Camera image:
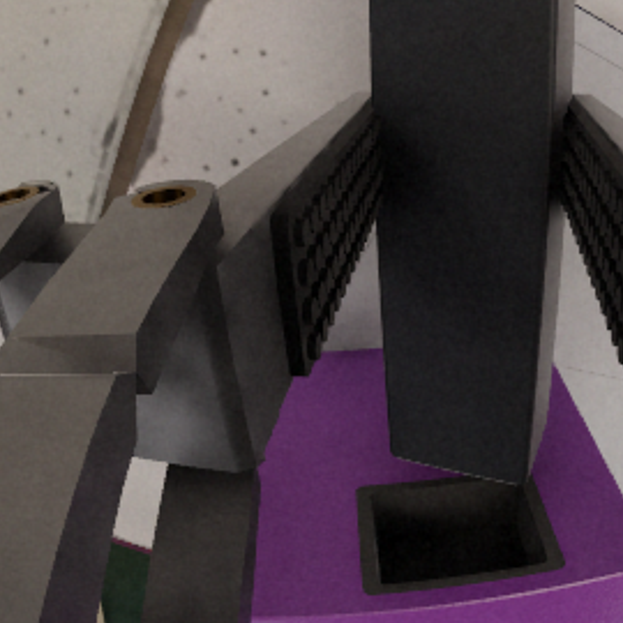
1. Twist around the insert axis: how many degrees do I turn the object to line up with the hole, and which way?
28°, counterclockwise
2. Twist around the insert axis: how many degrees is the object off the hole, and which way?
28°, clockwise
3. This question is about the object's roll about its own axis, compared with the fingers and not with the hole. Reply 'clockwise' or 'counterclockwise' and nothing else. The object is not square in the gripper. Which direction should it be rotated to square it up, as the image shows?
counterclockwise
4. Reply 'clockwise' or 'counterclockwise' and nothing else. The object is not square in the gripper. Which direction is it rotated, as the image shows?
clockwise
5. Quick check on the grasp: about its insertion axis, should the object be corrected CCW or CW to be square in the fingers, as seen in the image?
CCW
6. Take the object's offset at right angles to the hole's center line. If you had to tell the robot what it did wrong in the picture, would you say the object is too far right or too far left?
I'd say it's too far right.
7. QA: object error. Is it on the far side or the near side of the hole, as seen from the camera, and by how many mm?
Far side, 19 mm
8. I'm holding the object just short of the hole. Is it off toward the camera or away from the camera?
It's off away from the camera.
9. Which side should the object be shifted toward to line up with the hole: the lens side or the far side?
the lens side
